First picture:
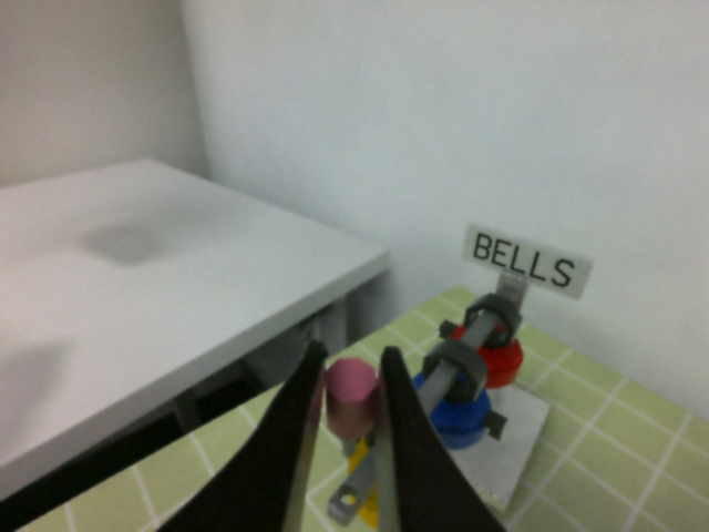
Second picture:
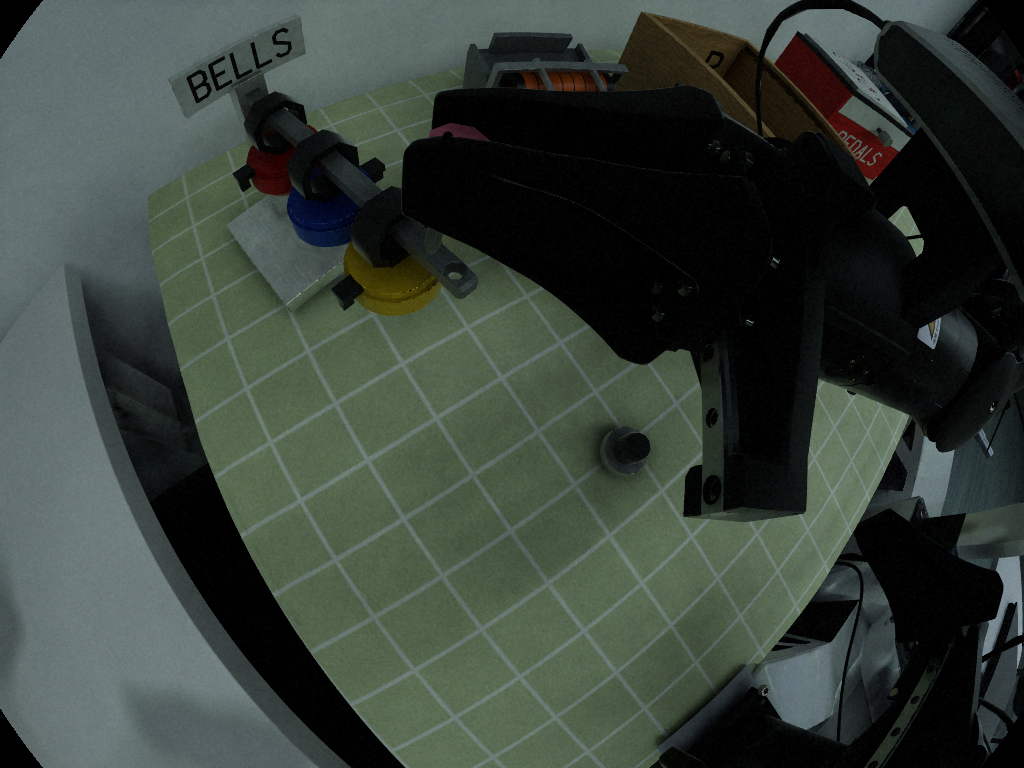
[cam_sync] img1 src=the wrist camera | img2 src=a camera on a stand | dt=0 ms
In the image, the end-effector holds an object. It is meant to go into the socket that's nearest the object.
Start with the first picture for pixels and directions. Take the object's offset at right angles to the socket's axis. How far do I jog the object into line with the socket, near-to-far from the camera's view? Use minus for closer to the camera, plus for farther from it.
-9 mm

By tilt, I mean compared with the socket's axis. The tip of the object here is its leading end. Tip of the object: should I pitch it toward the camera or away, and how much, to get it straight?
Toward, 7°

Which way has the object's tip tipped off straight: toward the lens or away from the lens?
Away from the lens, by 7°.
